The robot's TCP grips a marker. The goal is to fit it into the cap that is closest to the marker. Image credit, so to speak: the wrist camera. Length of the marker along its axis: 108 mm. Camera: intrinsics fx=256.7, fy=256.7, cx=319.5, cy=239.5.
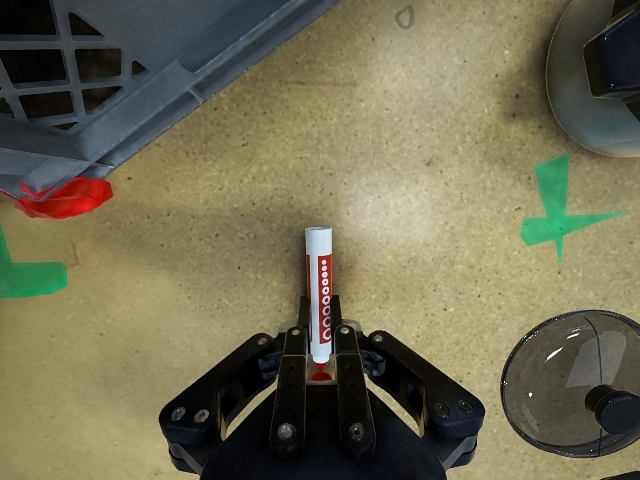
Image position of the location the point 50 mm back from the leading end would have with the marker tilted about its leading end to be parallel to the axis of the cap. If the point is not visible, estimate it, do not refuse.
[319, 307]

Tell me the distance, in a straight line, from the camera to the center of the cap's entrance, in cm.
22.0 cm

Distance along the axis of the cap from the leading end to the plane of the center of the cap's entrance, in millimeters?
6 mm

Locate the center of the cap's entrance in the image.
[321, 379]

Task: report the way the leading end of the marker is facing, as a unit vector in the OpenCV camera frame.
[0.02, 0.99, 0.16]

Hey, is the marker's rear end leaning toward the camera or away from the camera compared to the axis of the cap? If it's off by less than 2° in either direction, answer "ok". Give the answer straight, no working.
ok

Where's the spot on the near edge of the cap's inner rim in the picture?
[321, 385]

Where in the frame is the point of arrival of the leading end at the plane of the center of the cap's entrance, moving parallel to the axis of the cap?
[321, 377]

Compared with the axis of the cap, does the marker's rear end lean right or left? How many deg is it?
0°
